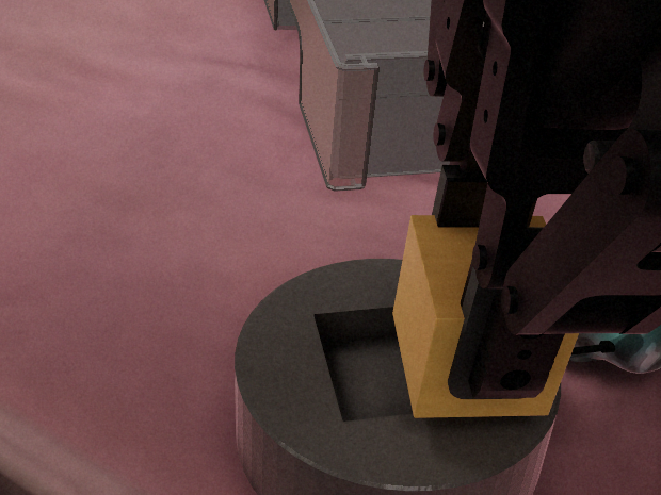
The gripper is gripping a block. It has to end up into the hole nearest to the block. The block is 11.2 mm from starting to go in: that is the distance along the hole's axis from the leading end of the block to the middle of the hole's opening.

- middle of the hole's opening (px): (397, 357)
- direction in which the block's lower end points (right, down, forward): [-0.08, 0.75, 0.65]
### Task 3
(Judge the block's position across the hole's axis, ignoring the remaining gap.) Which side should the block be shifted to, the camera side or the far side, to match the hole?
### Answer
The far side, 9.2 mm.
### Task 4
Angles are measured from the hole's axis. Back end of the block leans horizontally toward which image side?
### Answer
Right
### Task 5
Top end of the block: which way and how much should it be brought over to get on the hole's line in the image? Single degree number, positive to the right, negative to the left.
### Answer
-3°
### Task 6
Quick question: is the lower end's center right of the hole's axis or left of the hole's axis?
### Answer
right
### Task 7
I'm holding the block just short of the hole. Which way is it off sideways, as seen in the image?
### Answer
Right.
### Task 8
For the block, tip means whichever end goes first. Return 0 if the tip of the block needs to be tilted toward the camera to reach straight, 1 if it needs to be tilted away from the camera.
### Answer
0
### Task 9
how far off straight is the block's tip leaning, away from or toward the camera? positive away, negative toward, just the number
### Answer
+3°
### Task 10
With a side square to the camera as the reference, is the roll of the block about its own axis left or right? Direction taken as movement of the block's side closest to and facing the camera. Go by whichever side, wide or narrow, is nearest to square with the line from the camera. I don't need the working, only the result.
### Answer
right
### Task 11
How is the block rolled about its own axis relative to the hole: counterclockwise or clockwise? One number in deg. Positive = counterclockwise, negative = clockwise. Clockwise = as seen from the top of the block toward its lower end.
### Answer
-6
